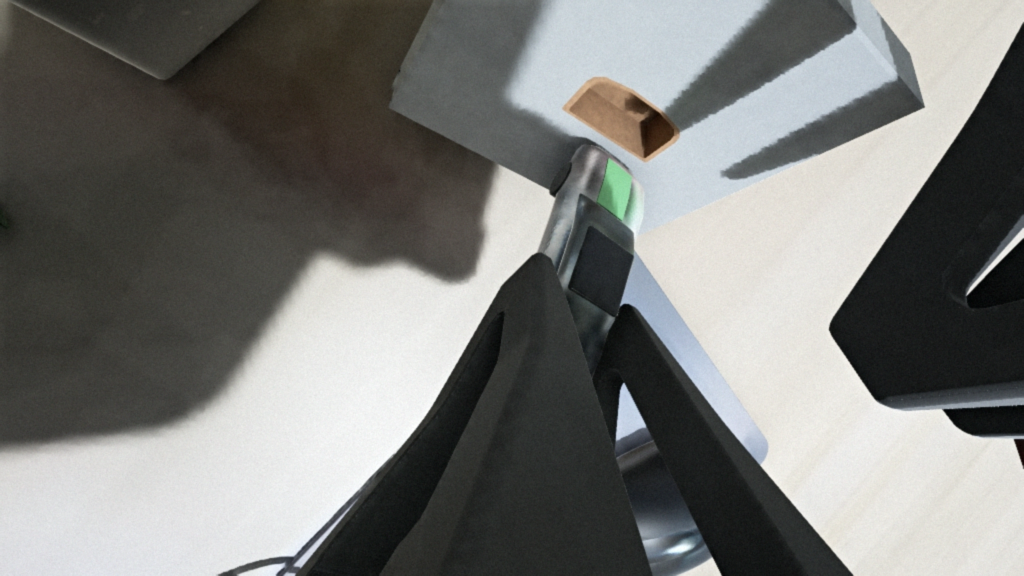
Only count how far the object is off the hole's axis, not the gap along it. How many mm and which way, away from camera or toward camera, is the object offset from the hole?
13 mm away from the camera.
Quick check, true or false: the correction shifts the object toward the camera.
True
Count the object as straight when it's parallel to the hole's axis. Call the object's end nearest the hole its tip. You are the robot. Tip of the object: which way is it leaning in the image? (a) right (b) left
a
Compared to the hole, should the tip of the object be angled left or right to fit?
Left.
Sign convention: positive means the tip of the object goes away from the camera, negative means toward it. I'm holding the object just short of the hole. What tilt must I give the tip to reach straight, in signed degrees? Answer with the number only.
-3
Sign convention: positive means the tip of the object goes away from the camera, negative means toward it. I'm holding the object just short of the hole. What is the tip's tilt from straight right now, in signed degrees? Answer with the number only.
3
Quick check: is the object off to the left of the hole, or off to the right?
It's off to the left.
